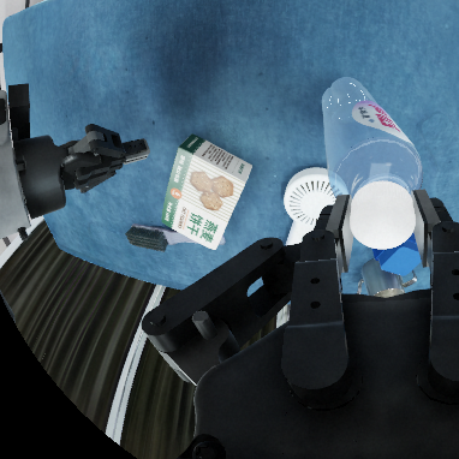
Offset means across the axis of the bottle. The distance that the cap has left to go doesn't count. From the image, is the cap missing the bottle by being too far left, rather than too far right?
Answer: Yes
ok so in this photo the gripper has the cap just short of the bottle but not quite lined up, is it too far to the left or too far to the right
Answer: too far to the left
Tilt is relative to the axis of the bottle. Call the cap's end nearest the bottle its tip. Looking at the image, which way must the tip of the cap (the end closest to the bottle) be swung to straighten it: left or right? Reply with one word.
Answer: left
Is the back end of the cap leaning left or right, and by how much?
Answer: Left, 9°
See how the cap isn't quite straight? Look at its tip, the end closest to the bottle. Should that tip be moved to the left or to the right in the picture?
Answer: Left
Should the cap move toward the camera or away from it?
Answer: away
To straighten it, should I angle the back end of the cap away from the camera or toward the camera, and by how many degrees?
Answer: Away from the camera, 9 degrees
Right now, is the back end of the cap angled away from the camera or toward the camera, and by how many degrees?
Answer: Toward the camera, 9 degrees
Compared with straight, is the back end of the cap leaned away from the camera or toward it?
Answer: Toward the camera
